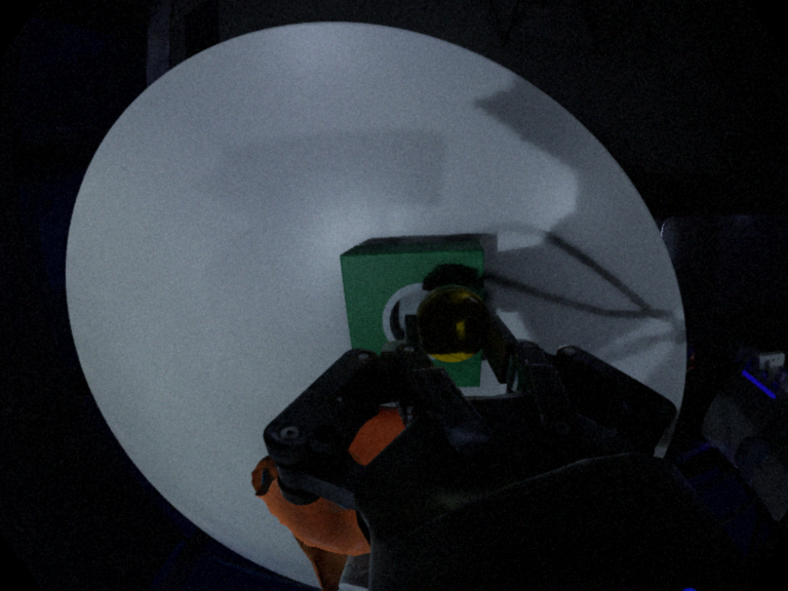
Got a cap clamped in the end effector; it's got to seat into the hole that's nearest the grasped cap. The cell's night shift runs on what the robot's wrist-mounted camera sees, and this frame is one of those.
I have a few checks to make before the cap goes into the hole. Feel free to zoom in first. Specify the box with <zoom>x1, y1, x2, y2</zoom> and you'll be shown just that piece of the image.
<zoom>360, 210, 560, 410</zoom>
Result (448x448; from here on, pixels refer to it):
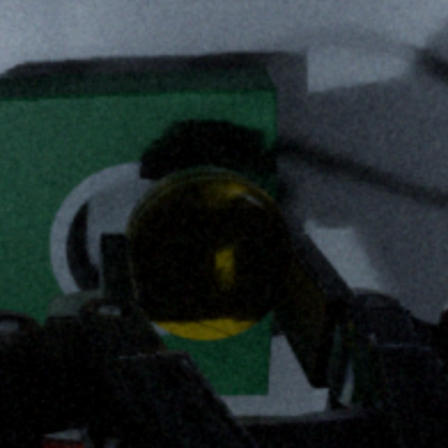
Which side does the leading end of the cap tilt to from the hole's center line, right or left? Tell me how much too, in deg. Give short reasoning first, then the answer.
Leading end at [202, 244]
10 mm back along its center line: [208, 257]
If it were straight, that would be at [202, 260]
The difference has a component of 5.5 px right
At about 4.2 px/mm, that's 5.5 / 4.2 = 1.3 mm
Its tail end leans asin(1.3 / 10) = 7° that way, so its leading end points left
So: 7° left
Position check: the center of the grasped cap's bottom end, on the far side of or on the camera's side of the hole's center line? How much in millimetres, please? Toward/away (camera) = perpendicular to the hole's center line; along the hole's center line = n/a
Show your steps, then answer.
Leading end at [202, 244], hole at [143, 253]
Gap along the axis ≈ 7.7 mm
Pushed straight in, it lands at [202, 232]
Its miss has a component of 27.2 px towards the camera
Scale that way ≈ 3.51 px/mm
Offset = 27.2 / 3.51 = 7.7 mm
So: 7.7 mm to the camera's side
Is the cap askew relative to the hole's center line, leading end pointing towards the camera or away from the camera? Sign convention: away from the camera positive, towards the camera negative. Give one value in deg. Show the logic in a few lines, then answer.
Leading end at [202, 244]
10 mm back along its center line: [208, 257]
If it were straight, that would be at [202, 260]
The difference has a component of 4.0 px towards the camera
At about 3.86 px/mm, that's 4.0 / 3.86 = 1.0 mm
Its tail end leans asin(1.0 / 10) = 6° that way, so its leading end points away from the camera
So: 6
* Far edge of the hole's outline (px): [136, 321]
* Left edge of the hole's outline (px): [66, 245]
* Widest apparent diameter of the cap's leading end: 159 px
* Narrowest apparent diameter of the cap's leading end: 149 px
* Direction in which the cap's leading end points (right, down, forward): [0.03, -0.23, 0.97]
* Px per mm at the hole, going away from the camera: 3.4
